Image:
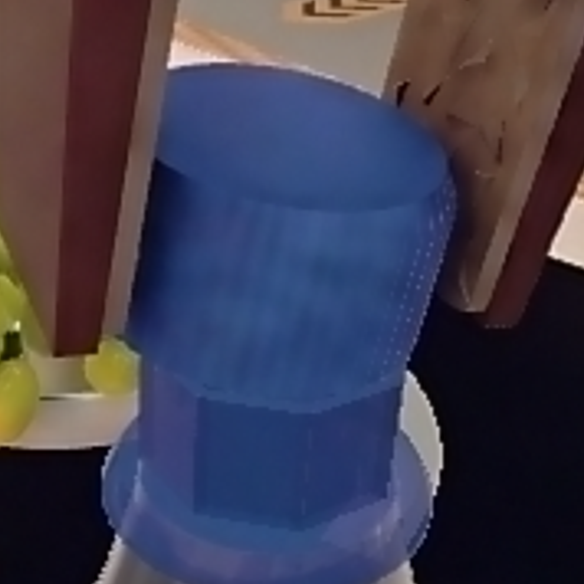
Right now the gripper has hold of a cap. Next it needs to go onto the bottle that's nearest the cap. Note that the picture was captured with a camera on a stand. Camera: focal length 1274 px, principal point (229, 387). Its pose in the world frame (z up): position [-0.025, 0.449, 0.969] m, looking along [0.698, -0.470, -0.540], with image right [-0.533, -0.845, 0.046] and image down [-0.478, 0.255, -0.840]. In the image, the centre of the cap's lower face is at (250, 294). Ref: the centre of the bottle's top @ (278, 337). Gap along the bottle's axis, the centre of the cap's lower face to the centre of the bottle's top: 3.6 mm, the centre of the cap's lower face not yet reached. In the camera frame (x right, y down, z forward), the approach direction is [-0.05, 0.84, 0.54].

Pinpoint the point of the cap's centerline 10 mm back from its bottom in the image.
(271, 195)
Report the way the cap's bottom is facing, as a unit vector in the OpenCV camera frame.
[-0.17, 0.80, 0.58]
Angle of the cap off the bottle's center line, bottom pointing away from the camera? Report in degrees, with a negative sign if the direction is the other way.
2.7
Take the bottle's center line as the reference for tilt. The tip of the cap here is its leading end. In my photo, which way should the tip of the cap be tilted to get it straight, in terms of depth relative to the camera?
Toward the camera
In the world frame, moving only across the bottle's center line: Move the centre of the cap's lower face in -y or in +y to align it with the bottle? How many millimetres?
-y, 1.7 mm
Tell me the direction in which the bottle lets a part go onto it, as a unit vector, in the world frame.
[0.00, 0.00, -1.00]
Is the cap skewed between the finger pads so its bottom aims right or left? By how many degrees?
Right, 0.5 deg
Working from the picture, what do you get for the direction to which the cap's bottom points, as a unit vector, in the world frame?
[0.11, 0.08, -0.99]
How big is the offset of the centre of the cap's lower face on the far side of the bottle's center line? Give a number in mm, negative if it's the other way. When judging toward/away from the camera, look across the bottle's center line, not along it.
0.9
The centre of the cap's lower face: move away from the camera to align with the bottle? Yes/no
No
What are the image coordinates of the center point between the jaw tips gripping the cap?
(254, 254)
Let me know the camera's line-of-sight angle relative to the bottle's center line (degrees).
59.7 deg
